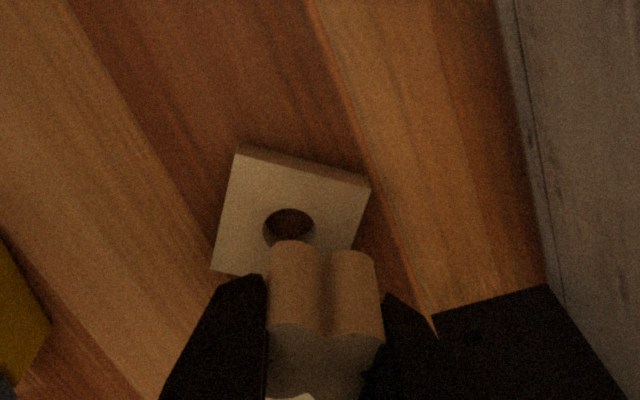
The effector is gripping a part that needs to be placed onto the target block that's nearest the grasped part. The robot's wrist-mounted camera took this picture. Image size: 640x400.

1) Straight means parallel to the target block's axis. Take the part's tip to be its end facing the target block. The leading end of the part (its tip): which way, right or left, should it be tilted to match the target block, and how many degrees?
Left, 2°
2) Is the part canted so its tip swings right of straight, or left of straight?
Right
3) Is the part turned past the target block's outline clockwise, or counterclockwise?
counterclockwise
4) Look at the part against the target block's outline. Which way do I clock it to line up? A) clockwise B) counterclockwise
A
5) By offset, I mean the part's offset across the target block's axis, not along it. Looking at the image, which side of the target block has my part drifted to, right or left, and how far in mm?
Right, 7.5 mm
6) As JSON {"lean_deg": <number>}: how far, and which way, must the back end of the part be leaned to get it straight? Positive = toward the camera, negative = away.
{"lean_deg": 5}
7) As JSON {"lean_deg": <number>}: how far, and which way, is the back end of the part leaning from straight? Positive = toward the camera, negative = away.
{"lean_deg": -5}
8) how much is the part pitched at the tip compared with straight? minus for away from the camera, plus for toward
+5°
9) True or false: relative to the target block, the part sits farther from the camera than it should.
False
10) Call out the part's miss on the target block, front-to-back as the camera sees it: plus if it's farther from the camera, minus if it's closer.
-5.7 mm
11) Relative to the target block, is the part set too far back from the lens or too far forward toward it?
Too far forward toward the lens, 5.7 mm.
